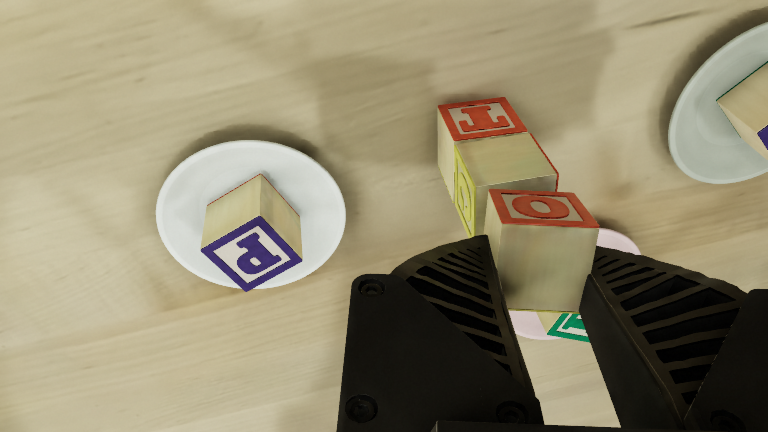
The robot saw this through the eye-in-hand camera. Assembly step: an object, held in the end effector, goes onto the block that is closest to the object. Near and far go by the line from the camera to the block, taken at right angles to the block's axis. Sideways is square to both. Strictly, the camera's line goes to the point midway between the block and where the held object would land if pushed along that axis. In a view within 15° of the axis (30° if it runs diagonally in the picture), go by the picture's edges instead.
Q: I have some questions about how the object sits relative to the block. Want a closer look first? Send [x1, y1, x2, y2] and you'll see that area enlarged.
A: [380, 150, 620, 390]
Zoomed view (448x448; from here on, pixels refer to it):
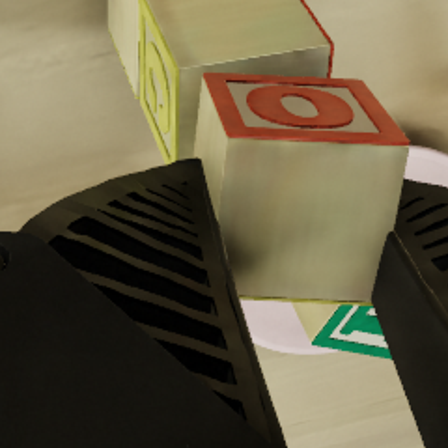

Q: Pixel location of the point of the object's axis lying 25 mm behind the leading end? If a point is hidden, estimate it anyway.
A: (300, 212)

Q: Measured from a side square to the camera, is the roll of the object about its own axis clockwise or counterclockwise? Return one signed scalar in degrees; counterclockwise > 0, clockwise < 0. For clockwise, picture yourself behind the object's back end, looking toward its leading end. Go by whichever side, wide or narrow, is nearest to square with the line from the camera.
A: -30

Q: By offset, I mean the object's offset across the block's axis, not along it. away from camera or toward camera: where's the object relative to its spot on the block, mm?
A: away from camera, 2 mm

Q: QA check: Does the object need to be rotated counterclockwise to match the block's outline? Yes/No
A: Yes

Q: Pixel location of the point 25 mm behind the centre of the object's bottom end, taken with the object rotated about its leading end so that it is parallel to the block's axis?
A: (320, 243)

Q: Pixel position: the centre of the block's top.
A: (252, 118)

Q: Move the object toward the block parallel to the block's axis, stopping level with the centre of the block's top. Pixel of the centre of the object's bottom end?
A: (257, 124)

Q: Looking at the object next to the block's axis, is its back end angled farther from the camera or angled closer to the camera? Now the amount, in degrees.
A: closer, 18°

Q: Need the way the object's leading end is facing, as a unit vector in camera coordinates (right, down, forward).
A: [0.03, -0.38, 0.92]

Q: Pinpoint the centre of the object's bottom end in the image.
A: (271, 151)

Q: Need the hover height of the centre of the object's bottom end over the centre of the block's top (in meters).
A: 0.008 m

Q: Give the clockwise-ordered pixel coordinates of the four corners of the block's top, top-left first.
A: (177, 70), (334, 44), (321, 162), (176, 186)

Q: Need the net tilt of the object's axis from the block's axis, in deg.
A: 18°
